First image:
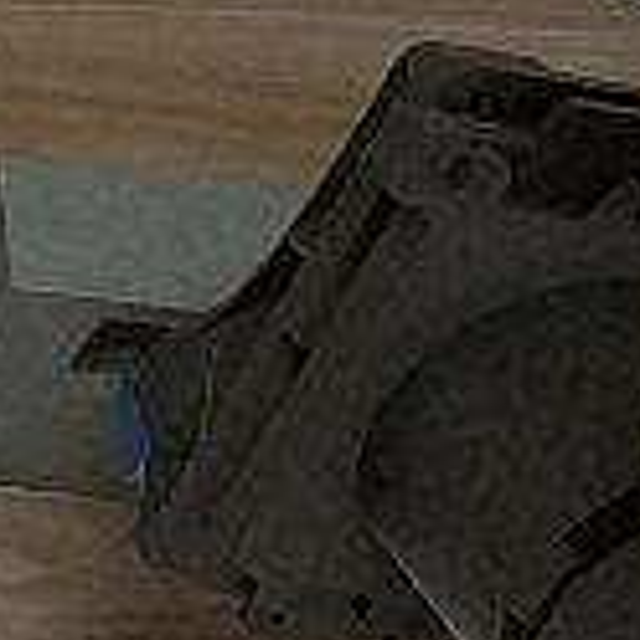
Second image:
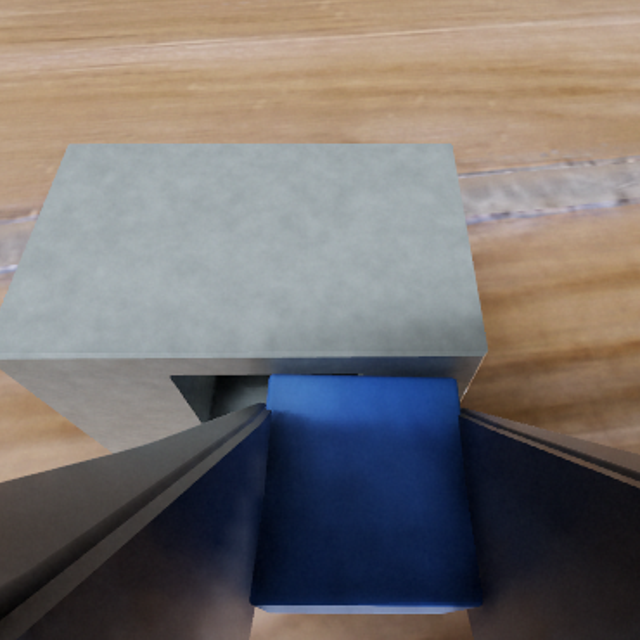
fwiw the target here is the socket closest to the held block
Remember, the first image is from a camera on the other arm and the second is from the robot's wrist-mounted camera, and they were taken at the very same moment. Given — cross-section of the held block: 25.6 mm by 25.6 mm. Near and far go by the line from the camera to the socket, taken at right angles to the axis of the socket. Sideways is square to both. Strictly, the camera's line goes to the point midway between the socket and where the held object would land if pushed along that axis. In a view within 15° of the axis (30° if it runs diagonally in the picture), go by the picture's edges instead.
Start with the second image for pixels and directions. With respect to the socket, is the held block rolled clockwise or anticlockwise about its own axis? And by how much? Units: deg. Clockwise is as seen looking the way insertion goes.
2° clockwise
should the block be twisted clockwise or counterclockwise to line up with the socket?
counterclockwise
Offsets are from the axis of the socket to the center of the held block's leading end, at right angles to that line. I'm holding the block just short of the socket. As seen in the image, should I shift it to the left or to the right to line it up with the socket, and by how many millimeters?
To the left, 12.8 mm
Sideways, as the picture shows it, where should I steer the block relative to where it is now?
Further left
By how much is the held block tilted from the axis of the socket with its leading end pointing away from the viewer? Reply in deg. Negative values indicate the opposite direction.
1
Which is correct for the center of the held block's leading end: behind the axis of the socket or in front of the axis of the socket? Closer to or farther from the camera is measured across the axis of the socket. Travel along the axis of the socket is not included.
In front
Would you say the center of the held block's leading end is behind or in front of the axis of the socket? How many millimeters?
3.1 mm in front
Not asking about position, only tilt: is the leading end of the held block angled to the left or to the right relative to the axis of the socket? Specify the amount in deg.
1° right
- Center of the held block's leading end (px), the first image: (201, 366)
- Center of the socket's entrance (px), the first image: (136, 362)
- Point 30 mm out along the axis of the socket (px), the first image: (152, 471)
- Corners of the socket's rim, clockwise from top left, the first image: (103, 317), (230, 333), (167, 404), (48, 389)
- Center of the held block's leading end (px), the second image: (358, 406)
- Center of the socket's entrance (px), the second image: (276, 406)
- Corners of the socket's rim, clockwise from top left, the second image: (168, 375), (364, 373), (359, 430), (207, 431)
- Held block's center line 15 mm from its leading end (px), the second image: (359, 515)
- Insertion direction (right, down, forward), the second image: [-0.01, -0.80, 0.60]
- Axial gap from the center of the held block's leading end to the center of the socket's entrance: 0.9 mm
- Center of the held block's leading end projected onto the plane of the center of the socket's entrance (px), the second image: (358, 400)
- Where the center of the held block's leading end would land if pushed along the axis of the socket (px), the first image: (201, 363)
